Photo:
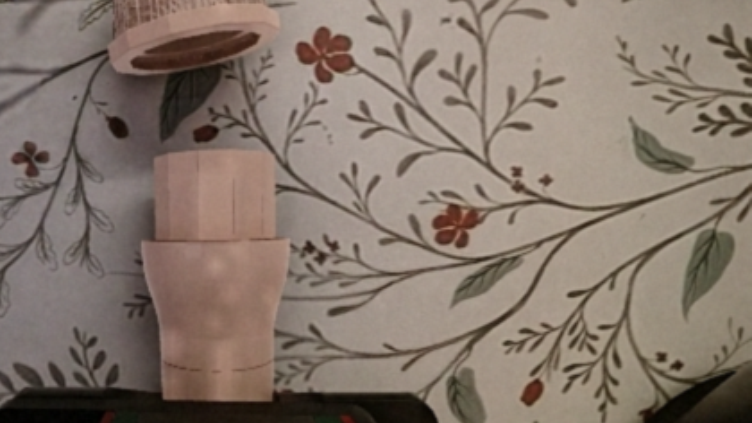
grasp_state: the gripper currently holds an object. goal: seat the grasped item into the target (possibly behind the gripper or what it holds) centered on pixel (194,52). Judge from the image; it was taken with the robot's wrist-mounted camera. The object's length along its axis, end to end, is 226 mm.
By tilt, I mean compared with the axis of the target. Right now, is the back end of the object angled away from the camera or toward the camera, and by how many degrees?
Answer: Toward the camera, 6.8 degrees
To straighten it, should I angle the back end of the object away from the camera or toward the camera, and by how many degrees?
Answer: Away from the camera, 6.8 degrees
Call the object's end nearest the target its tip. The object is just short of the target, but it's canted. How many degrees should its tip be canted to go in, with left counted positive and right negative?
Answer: +9.0°
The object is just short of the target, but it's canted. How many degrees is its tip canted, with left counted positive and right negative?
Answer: -9.0°
